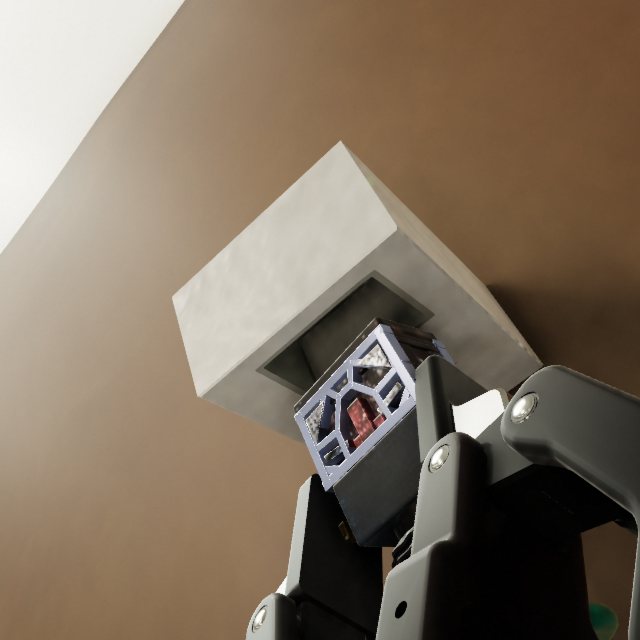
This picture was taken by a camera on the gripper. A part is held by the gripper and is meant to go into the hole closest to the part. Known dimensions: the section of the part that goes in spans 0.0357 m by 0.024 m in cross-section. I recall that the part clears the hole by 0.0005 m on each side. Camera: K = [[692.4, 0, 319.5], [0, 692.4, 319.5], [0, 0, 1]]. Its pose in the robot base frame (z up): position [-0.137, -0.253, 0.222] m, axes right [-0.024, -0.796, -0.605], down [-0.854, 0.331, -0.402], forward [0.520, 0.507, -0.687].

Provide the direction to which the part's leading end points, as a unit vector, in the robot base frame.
[0.92, 0.39, 0.09]

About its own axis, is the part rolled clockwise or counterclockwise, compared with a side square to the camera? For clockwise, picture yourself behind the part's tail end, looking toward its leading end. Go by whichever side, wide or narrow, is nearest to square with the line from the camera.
Counterclockwise

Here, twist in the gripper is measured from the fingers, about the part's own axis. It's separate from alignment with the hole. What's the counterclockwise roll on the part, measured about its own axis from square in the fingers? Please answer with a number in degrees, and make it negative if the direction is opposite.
-0.6

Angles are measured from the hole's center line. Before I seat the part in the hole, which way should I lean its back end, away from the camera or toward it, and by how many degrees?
Toward the camera, by 4.1 degrees.

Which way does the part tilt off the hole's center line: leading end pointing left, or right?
Left

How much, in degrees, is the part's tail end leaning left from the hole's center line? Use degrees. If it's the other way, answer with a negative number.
-3.0

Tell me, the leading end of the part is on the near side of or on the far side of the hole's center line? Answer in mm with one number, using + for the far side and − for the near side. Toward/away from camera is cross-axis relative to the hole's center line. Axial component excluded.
7.9

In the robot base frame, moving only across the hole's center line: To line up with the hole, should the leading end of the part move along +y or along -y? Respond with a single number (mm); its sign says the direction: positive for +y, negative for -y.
-2.3

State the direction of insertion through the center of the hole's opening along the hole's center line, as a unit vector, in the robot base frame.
[0.93, 0.36, 0.00]

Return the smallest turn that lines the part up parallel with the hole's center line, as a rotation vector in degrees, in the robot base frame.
[-2, 5, -1]

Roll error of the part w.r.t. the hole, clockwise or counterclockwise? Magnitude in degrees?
Counterclockwise, 10.8°

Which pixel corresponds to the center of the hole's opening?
(346, 341)

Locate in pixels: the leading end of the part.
(361, 369)

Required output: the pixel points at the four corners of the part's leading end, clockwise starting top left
(377, 312), (433, 332), (348, 418), (289, 407)

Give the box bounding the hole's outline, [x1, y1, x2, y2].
[262, 273, 427, 400]

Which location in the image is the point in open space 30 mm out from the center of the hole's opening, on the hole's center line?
(392, 435)

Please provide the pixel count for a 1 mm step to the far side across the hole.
2.5

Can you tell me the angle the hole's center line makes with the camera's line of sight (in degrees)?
50.6°

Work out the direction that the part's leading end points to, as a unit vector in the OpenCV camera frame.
[-0.38, -0.69, 0.61]

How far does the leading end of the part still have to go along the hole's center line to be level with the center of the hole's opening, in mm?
3.9 mm

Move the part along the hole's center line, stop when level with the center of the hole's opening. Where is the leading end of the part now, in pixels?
(356, 358)

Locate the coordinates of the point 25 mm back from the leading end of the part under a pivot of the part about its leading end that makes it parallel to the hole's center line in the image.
(399, 447)

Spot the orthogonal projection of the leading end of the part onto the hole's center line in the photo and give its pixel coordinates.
(351, 353)

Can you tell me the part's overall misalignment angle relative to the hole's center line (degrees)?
5.1°
